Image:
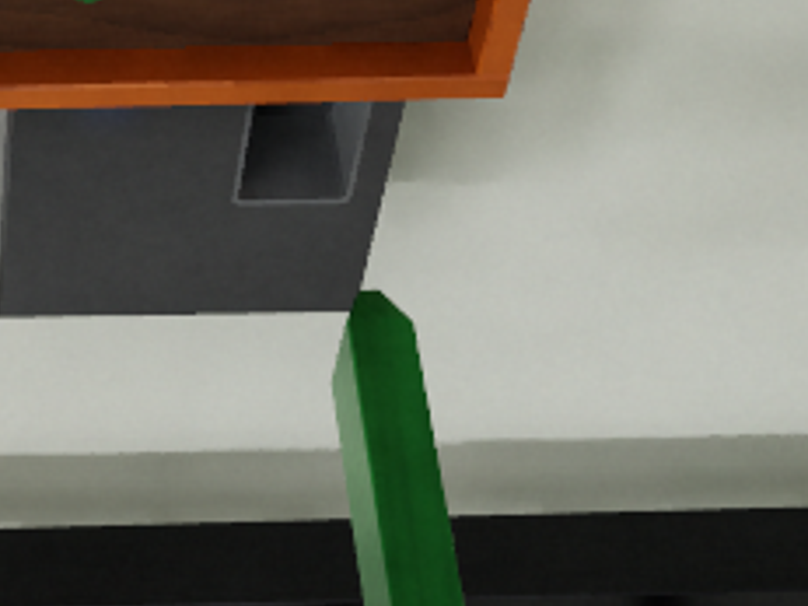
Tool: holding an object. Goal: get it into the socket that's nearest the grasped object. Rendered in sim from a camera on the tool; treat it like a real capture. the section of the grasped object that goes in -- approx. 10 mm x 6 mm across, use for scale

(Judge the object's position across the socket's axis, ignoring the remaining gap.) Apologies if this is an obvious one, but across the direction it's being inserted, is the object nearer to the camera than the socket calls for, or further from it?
nearer

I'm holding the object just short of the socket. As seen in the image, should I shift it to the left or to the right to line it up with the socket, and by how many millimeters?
To the left, 3.3 mm

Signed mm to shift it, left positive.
3.3 mm

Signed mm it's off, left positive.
-3.3 mm
